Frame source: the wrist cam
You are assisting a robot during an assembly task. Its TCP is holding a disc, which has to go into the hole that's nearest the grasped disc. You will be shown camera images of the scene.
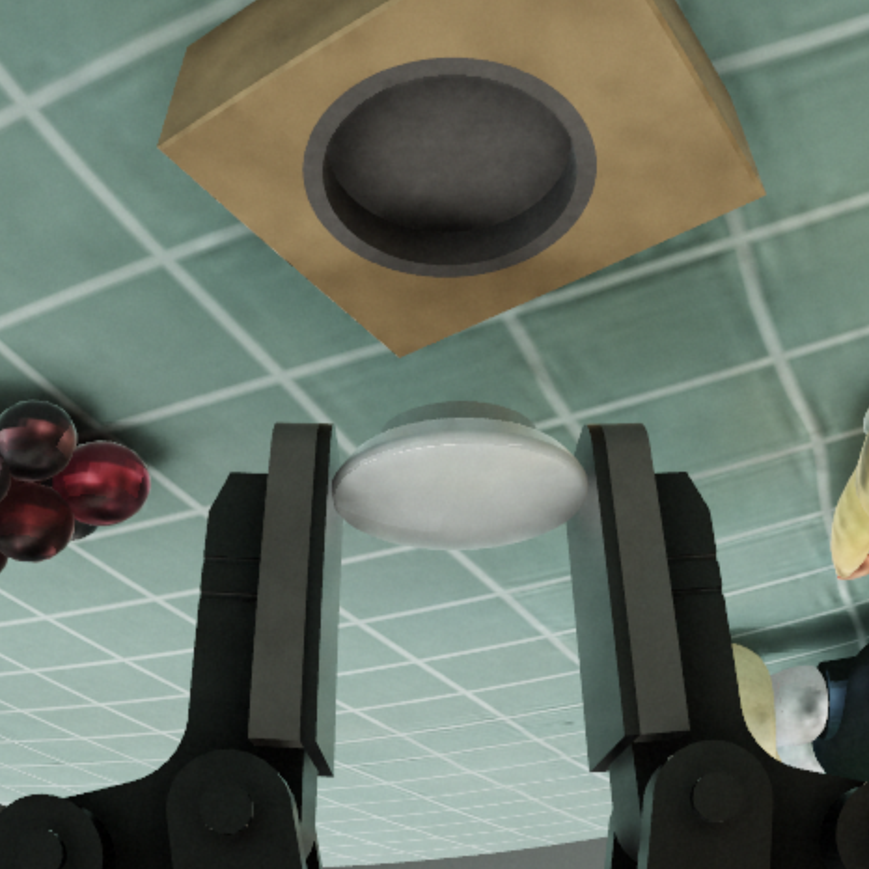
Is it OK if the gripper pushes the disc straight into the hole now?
No. Tilt the disc's back end 4 degrees toward the camera, pivoting on its leading end. Move the disc 14.8 mm toward the camera. Then slide it straight in.
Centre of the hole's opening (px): (450, 178)
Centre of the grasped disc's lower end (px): (458, 442)
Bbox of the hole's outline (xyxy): [323, 75, 577, 265]
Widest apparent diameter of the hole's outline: 254 px
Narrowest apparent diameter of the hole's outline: 190 px
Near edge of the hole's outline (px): (446, 74)
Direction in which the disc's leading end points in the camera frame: [-0.04, -0.79, 0.61]
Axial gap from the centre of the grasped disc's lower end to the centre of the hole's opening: 29.9 mm
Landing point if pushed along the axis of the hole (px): (451, 258)
